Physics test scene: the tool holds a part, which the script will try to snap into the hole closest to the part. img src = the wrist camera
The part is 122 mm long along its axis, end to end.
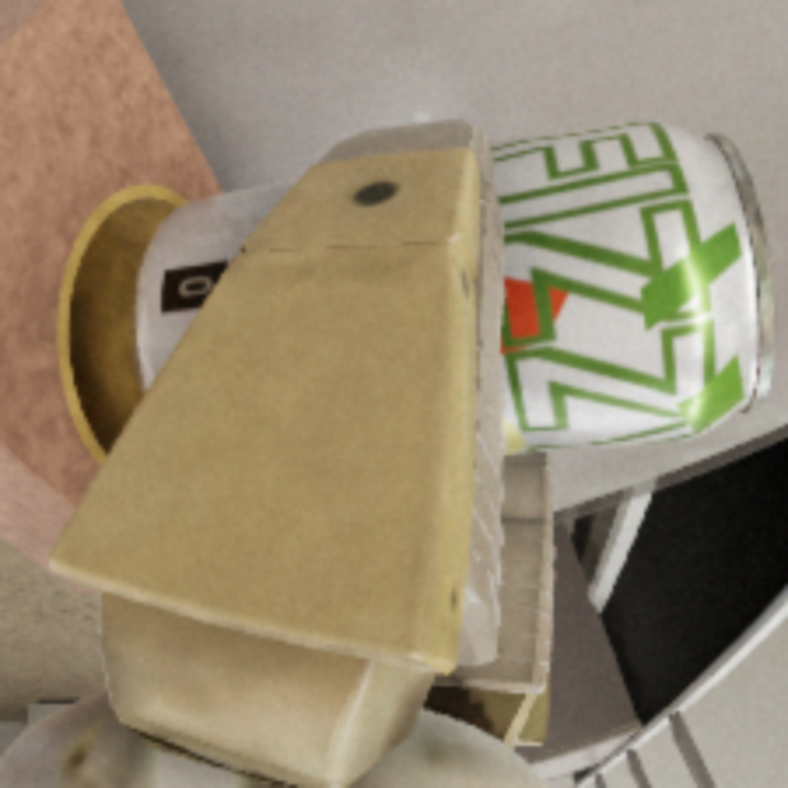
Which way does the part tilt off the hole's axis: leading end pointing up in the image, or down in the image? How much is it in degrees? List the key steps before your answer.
Leading end at (188, 338)
50 mm back along its center line: (392, 318)
If it were straight, that would be at (391, 323)
The difference has a component of 5.3 px up in the image
At about 4.77 px/mm, that's 5.3 / 4.77 = 1.1 mm
Its tail end leans asin(1.1 / 50) = 1° that way, so its leading end points down in the image
So: 1 degree down
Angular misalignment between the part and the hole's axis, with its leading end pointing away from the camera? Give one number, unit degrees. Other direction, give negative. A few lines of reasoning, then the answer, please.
If it were straight, the part would be seen about 57° from end-on
It's seen about 58° from end-on
Its tail end leans 58 - 57 = 1° away from the camera, so its leading end points toward the camera
So: -1
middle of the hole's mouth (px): (167, 340)
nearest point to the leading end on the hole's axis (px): (180, 339)
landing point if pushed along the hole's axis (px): (175, 339)
